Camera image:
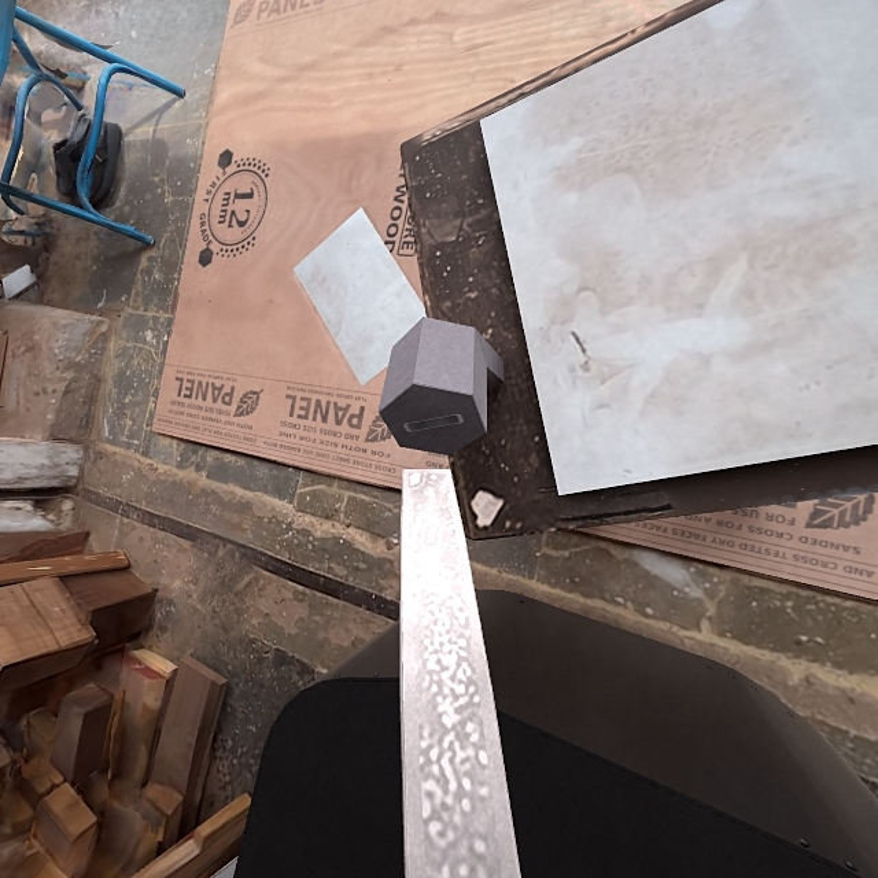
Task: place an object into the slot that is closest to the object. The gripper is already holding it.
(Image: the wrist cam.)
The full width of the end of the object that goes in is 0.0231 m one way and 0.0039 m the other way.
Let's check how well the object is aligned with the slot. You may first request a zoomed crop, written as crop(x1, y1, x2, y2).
crop(280, 330, 610, 660)
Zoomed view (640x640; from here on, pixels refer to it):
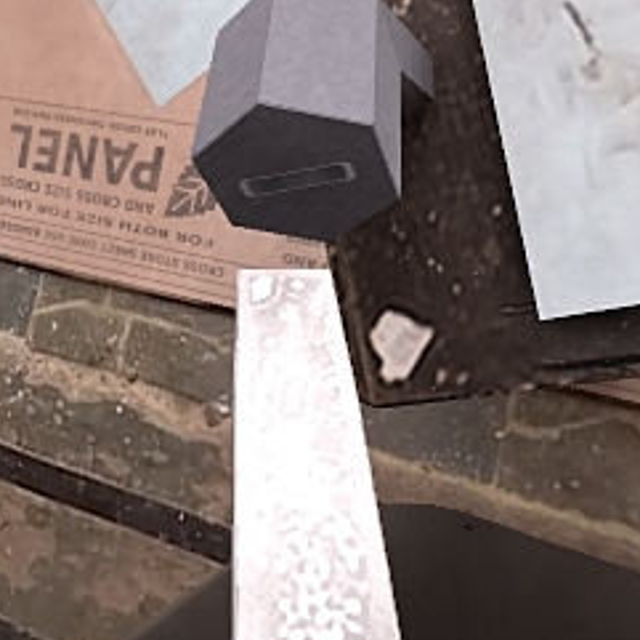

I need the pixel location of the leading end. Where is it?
[284, 273]

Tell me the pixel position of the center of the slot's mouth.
[296, 179]

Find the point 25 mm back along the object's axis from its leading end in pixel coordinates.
[294, 383]

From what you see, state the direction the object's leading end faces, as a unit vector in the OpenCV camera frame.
[-0.10, -0.79, 0.61]

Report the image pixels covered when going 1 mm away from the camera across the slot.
2.8

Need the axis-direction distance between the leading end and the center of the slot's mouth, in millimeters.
32

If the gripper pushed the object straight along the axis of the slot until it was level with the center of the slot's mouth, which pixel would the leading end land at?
[296, 161]

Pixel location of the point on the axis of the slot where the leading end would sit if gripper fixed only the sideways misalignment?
[285, 290]

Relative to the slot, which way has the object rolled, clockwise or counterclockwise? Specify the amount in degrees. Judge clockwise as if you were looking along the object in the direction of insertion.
27 deg clockwise

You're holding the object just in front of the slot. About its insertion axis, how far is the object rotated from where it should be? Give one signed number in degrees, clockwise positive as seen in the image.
+27°

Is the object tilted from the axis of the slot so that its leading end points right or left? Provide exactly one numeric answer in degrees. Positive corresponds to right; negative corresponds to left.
-10

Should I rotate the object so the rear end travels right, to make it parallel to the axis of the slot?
no

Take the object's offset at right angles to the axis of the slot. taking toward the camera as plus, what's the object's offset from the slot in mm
+6 mm

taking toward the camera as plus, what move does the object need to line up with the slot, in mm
-6 mm

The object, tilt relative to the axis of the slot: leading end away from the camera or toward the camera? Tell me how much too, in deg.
1 deg toward
